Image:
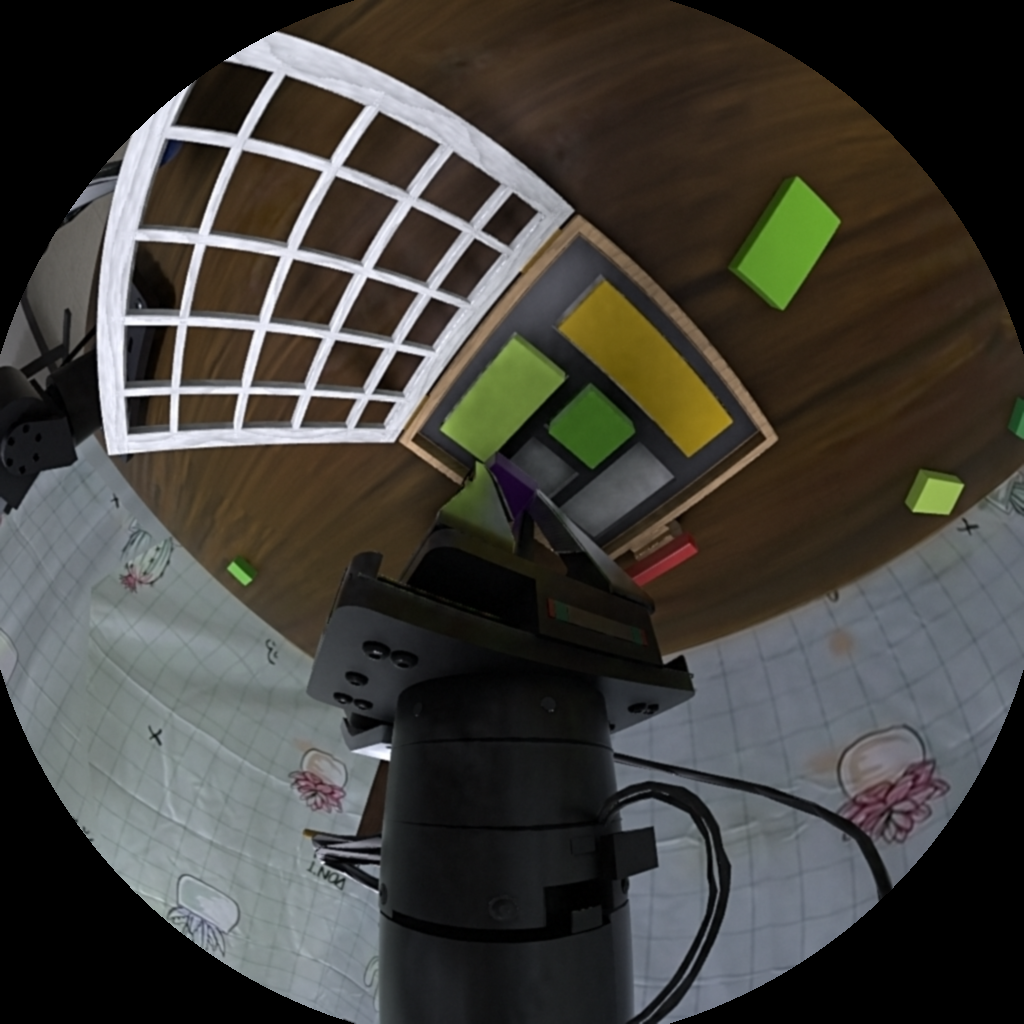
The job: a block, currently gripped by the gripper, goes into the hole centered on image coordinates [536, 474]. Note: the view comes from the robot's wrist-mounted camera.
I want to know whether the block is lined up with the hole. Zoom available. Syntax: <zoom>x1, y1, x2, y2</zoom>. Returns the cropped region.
<zoom>340, 320, 590, 570</zoom>
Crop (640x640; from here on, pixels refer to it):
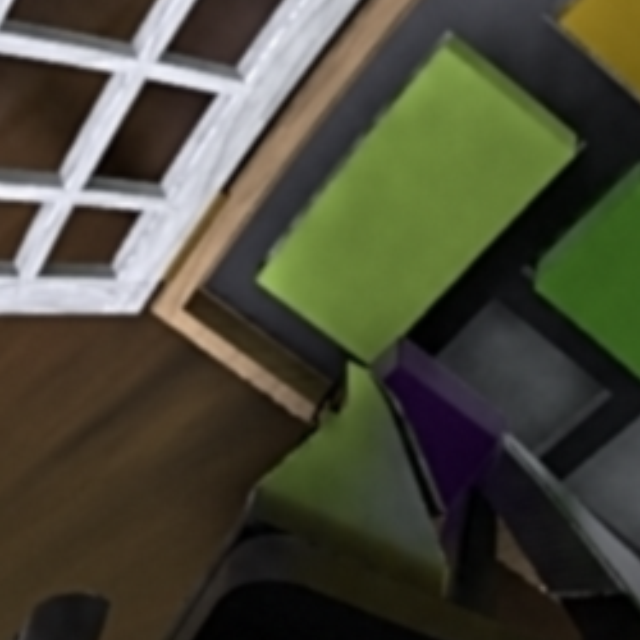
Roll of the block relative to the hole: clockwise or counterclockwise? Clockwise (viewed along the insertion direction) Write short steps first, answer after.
Across its leading end, its midline runs from (349, 380) to (459, 460)
Matched to the hole, that would run from (345, 385) to (463, 457)
So it's rolled about 5° clockwise
Answer: Clockwise
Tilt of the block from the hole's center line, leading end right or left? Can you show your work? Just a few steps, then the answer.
Leading end at (405, 421)
10 mm back along its center line: (405, 454)
If it were straight, that would be at (395, 453)
The difference has a component of 10.3 px right
At about 5.66 px/mm, that's 10.3 / 5.66 = 1.8 mm
Its tail end leans asin(1.8 / 10) = 10° that way, so its leading end points left
Answer: Left
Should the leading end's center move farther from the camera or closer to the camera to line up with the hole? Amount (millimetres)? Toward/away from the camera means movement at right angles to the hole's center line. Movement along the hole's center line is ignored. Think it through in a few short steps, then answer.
Leading end at (405, 421), hole at (503, 394)
Gap along the axis ≈ 11.7 mm
Pushed straight in, it lands at (417, 388)
Its miss has a component of 16.0 px farther from the camera
Scale that way ≈ 4.31 px/mm
Offset = 16.0 / 4.31 = 3.7 mm
Answer: 3.7 mm closer
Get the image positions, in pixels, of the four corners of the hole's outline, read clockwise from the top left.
(493, 296), (613, 394), (511, 481), (396, 396)
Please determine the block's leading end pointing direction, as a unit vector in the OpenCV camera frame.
[-0.02, -0.64, 0.77]
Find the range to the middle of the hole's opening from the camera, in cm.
18.2 cm
